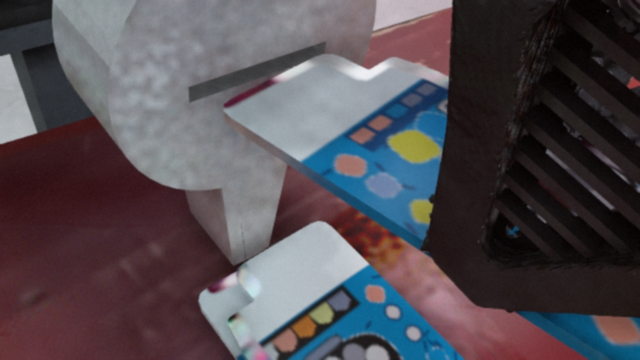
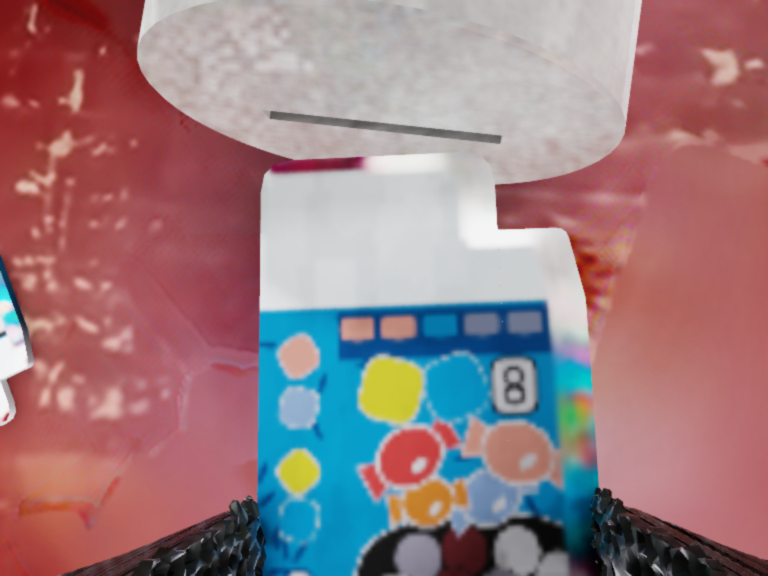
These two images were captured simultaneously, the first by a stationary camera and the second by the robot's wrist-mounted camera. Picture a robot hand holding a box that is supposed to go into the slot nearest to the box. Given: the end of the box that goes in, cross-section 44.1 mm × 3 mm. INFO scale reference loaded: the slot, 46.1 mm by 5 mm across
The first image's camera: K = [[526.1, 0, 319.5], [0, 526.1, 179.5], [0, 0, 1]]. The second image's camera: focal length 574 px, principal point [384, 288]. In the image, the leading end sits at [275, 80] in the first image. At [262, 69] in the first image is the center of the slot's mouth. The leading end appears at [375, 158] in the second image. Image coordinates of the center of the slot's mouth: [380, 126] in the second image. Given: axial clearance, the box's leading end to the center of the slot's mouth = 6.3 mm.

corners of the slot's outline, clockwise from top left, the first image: [188, 87], [326, 40], [324, 55], [189, 102]
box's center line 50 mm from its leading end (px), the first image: [431, 167]
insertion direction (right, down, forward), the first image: [-0.63, -0.61, 0.48]
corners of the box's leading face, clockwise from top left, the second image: [270, 161], [481, 149], [480, 155], [274, 166]
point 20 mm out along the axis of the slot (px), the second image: [365, 229]
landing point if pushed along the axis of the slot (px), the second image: [379, 126]
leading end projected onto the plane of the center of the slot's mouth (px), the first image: [262, 69]
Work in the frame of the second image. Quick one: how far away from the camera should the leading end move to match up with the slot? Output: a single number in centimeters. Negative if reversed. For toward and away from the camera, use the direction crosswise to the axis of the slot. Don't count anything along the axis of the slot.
0.0
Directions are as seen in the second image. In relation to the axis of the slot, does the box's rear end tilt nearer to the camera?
yes
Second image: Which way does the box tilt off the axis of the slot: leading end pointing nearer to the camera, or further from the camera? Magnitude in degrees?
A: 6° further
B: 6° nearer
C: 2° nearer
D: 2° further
A
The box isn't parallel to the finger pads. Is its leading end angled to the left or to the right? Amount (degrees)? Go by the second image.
0°
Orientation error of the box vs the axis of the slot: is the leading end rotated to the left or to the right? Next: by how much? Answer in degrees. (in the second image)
left, 9°
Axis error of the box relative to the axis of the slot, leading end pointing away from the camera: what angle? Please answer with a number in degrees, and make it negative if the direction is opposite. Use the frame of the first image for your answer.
-4
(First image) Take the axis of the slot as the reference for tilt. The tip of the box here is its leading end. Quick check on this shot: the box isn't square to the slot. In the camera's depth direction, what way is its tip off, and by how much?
Toward the camera, 4°
